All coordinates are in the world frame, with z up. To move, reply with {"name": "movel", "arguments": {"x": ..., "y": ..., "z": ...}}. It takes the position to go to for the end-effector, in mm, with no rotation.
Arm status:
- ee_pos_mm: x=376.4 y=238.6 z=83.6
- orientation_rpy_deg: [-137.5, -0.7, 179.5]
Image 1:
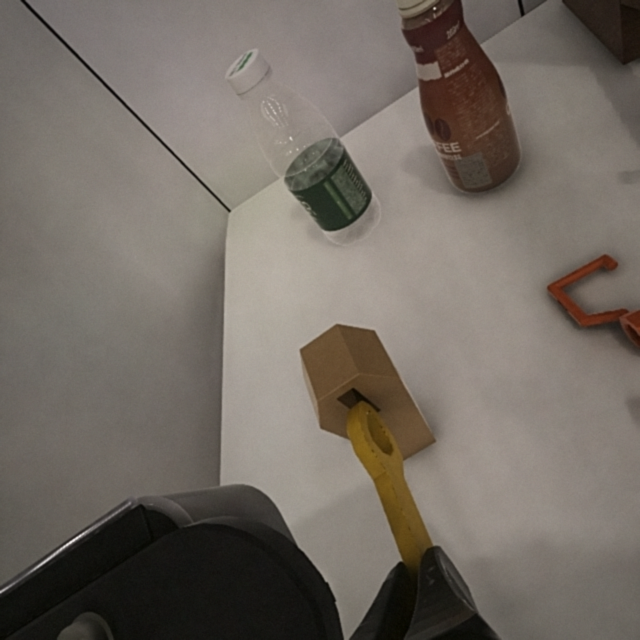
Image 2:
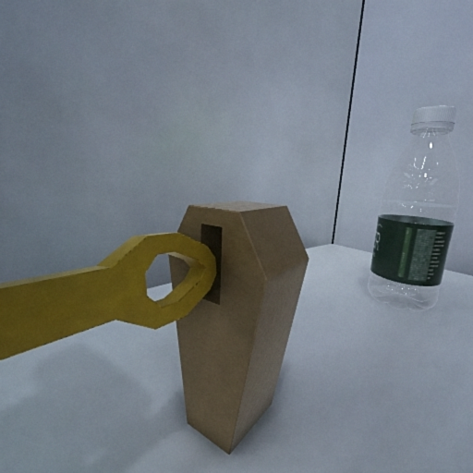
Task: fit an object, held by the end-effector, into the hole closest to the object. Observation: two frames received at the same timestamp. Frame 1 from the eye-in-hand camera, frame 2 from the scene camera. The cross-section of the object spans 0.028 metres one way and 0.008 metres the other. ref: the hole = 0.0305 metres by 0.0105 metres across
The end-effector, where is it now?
x=376.4 y=238.6 z=83.6
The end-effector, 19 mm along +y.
{"name": "movel", "arguments": {"x": 376.4, "y": 257.6, "z": 83.6}}
